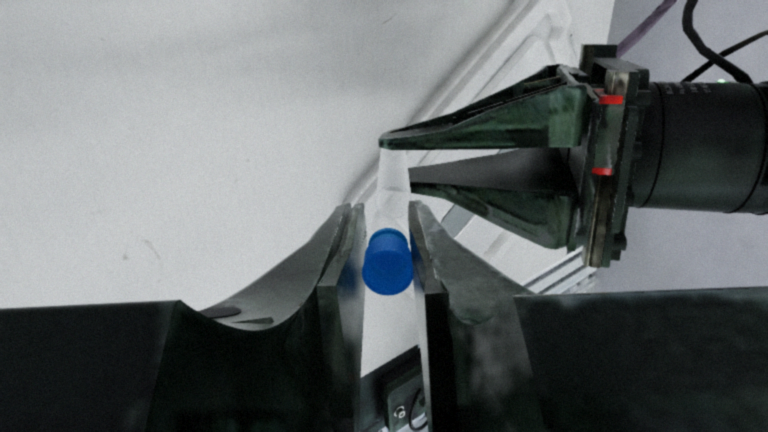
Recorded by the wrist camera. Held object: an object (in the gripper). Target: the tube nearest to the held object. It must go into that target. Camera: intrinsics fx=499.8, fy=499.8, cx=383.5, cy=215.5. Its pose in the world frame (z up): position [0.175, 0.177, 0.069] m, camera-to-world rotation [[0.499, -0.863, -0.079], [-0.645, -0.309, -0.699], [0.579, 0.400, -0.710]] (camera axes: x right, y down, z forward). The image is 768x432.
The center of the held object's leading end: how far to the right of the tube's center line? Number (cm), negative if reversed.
-0.2
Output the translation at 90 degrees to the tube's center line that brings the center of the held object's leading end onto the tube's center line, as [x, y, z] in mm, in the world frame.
[2.5, 0.1, 0.7]
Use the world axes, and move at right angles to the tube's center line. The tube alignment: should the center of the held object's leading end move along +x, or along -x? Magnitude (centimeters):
+x, 0.2 cm
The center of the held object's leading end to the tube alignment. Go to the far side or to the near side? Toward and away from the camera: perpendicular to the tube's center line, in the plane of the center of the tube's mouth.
Near side
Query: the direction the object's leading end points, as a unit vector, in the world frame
[0.27, -0.53, -0.80]
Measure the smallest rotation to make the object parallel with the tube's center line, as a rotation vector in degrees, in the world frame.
[-1, 1, -1]
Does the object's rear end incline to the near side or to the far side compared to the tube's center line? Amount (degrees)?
Far side, 2 deg
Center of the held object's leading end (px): (388, 243)
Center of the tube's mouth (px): (393, 201)
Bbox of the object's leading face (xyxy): [368, 225, 408, 261]
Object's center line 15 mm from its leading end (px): (387, 270)
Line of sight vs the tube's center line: 20 deg
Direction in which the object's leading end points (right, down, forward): [0.01, -0.39, 0.92]
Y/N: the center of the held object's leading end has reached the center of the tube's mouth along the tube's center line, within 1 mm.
No
